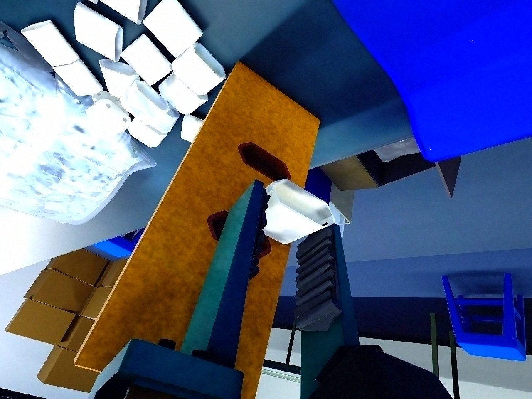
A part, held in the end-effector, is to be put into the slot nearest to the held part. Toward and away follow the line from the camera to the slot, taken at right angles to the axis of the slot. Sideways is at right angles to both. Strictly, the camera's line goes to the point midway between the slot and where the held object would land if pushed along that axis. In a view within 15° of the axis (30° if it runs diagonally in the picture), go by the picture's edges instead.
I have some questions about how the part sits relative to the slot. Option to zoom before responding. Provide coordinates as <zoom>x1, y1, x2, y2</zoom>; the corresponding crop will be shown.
<zoom>190, 160, 330, 300</zoom>
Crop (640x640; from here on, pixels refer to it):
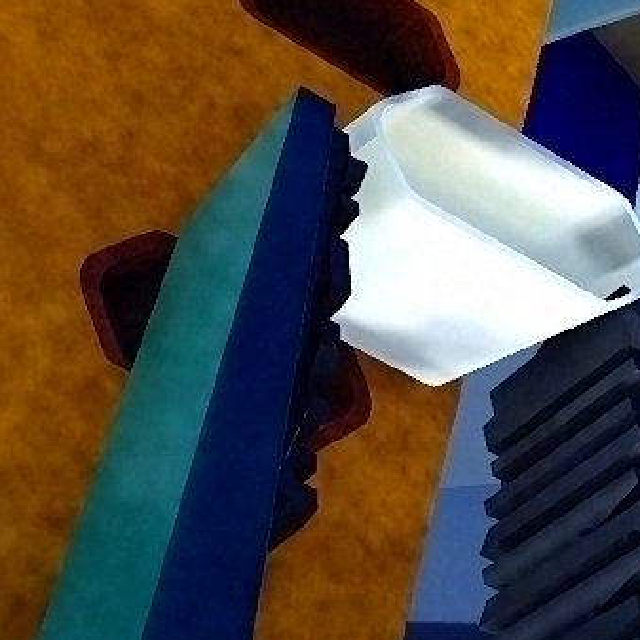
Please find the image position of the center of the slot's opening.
(232, 342)
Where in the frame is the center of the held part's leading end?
(359, 293)
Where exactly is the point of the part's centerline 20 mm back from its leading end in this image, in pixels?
(458, 236)
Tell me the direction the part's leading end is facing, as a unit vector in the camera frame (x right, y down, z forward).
[-0.50, 0.36, 0.78]
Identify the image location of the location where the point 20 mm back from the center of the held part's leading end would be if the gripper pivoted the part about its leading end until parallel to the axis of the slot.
(459, 238)
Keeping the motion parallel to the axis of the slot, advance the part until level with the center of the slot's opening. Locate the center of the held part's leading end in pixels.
(243, 357)
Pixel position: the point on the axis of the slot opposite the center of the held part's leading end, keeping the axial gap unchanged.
(346, 276)
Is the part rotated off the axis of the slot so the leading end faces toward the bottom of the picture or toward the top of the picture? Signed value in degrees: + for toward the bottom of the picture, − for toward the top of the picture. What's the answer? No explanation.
+1
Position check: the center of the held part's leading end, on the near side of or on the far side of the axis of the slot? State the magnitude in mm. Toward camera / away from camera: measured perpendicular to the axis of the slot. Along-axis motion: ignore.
Far side, 0.4 mm
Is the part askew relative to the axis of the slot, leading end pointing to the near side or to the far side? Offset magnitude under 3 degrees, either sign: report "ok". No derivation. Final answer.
ok
